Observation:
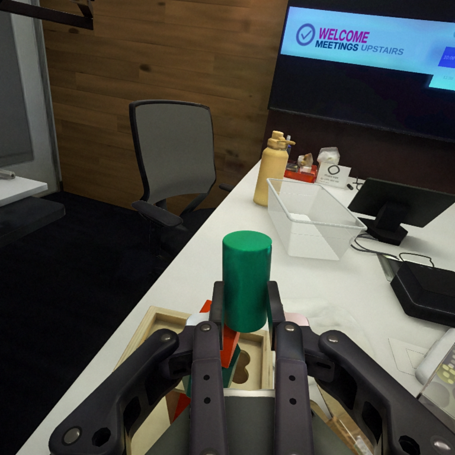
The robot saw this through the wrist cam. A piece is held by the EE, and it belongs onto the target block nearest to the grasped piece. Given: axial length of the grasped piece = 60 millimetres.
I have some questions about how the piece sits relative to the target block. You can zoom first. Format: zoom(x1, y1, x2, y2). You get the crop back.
zoom(140, 210, 320, 390)
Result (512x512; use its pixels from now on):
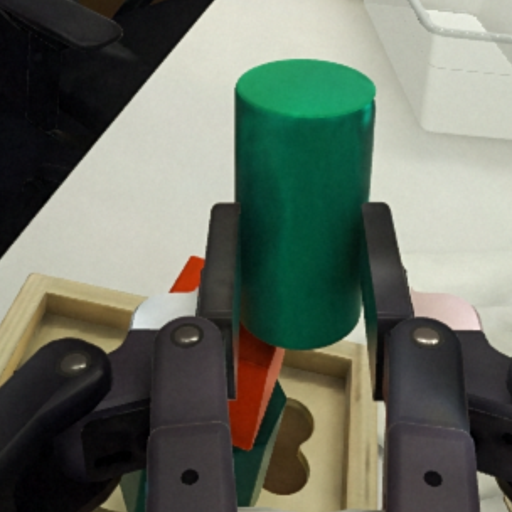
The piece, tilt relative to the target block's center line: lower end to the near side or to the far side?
Near side
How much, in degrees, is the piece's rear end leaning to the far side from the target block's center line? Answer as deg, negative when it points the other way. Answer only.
3
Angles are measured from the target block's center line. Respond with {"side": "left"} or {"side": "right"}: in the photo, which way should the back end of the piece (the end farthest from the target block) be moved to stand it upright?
{"side": "right"}
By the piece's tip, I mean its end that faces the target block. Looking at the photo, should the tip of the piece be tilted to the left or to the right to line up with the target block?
To the left.
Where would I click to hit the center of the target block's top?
(227, 306)
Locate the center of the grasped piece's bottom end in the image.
(297, 307)
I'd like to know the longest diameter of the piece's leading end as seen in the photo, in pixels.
126 px
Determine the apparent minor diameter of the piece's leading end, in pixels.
85 px
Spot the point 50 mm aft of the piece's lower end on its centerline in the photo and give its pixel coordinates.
(304, 125)
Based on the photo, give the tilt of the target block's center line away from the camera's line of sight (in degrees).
46°
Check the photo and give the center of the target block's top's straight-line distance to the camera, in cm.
20.5 cm
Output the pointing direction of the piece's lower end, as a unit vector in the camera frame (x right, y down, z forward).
[0.00, 0.92, 0.38]
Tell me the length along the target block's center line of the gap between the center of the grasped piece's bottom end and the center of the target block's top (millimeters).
3.5 mm
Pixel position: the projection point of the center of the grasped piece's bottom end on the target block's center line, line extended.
(229, 295)
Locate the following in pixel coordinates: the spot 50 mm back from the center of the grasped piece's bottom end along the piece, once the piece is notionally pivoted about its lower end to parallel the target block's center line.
(337, 136)
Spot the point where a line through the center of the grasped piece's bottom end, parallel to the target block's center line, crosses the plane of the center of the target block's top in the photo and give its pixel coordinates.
(295, 317)
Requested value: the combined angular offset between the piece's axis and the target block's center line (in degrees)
9°
